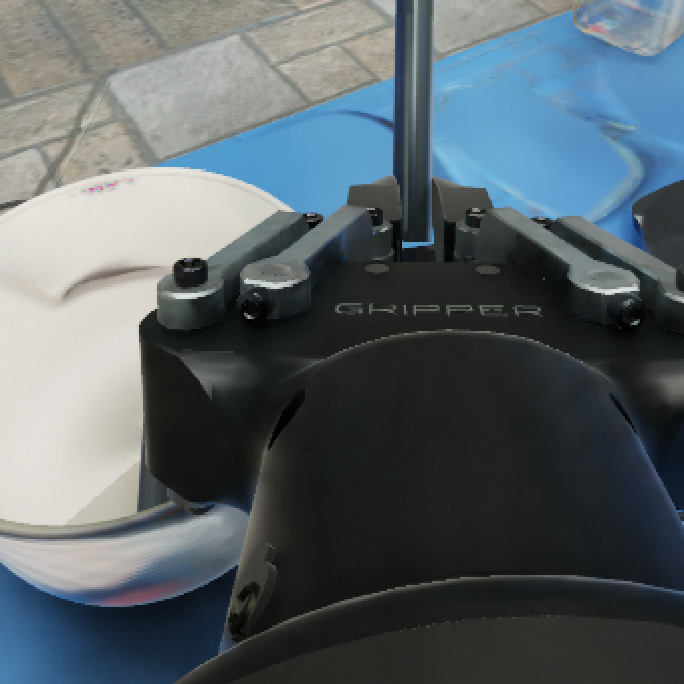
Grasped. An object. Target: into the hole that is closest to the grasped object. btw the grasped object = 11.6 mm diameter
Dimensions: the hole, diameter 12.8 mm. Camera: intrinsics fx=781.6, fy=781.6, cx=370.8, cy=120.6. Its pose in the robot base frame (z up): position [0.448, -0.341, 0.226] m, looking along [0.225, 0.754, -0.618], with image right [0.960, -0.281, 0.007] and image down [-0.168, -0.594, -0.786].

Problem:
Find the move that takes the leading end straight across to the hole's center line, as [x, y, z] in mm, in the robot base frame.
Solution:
[5.0, -6.4, 3.3]
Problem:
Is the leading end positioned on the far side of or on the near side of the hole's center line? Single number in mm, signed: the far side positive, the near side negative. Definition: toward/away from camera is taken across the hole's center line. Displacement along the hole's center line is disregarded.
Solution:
6
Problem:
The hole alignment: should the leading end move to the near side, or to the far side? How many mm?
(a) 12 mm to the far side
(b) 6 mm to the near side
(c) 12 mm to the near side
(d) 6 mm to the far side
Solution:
b
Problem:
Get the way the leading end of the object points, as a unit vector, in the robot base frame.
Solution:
[-0.21, -0.66, -0.72]
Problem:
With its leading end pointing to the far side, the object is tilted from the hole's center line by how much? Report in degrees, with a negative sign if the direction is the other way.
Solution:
-18
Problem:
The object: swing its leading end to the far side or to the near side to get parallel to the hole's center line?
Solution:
far side
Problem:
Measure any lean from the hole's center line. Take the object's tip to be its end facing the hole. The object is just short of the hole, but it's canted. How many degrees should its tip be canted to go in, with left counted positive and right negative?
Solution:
-7°
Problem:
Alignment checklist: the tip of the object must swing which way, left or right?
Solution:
right
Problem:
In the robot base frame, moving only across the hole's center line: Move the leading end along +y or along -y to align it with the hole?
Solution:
-y
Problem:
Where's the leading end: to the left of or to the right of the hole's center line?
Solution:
left
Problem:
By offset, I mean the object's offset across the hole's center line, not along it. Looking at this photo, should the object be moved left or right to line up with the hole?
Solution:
It should be moved right.
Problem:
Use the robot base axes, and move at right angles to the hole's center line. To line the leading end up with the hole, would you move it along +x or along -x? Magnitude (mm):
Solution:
5 mm +x
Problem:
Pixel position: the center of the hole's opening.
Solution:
(437, 257)
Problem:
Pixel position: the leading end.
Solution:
(412, 241)
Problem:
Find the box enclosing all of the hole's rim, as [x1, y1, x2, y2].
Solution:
[415, 249, 460, 266]
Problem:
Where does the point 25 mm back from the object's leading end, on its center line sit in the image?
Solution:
(413, 155)
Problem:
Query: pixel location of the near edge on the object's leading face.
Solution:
(412, 242)
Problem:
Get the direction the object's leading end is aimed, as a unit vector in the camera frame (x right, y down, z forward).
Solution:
[-0.02, 0.99, -0.10]
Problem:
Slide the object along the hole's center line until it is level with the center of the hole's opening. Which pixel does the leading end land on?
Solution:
(413, 252)
